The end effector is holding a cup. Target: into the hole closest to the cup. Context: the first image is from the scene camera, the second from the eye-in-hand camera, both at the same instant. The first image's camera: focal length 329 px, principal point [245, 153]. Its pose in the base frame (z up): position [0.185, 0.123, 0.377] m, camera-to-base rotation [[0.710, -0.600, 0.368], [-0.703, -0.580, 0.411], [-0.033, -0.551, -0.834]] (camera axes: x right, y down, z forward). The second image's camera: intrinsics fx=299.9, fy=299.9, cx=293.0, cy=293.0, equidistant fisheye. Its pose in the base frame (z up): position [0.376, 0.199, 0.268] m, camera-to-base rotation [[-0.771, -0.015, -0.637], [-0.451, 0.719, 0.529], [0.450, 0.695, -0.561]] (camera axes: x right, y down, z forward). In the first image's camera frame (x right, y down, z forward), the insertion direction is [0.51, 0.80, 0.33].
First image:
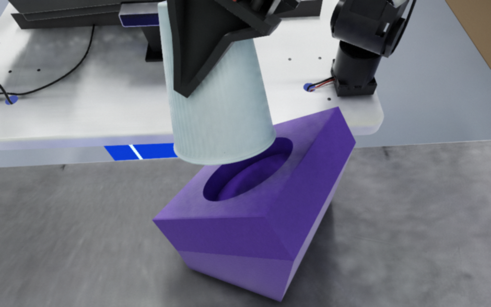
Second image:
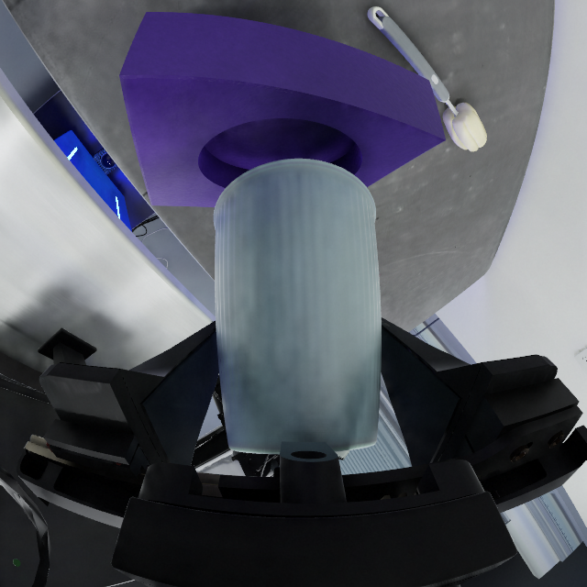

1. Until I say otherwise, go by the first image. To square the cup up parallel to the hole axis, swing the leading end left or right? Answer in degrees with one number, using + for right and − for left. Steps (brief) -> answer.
Leading end at [225, 139]
50 mm back along its center line: [214, 79]
If it were straight, that would be at [191, 86]
The difference has a component of 23.1 px right
At about 1.32 px/mm, that's 23.1 / 1.32 = 17.5 mm
Its back end leans asin(17.5 / 50) = 20° that way, so its leading end points left
Final answer: 20
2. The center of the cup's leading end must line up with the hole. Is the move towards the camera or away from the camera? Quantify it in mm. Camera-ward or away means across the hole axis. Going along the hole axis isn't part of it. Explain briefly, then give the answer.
The first image: leading end at [225, 139], hole at [246, 166]
The second image: leading end at [294, 222], hole at [279, 166]
Let g be the gap along the axis, d the offset away from the first image's camera, and s the offset to the right in the first image
s ≈ -2.7 mm
In the first image it looks 28.4 mm out along the axis: 0.93 g + 0.36 d = 28.4
In the second image it looks 7.3 mm across the axis (right is positive): -0.85 d - 0.52 s = 7.3
Solving: g = 33.2 mm, d = -6.9 mm
Final answer: 6.9 mm away
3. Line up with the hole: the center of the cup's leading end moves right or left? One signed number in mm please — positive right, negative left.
2.7
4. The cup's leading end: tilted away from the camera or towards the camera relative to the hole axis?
away
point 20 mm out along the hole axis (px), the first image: [234, 148]
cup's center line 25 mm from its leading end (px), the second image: [295, 263]
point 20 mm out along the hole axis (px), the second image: [279, 199]
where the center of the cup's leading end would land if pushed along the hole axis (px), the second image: [292, 164]
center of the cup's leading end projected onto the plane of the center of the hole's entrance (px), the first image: [245, 170]
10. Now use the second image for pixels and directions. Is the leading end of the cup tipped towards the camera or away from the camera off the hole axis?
away
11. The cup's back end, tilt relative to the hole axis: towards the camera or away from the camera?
towards
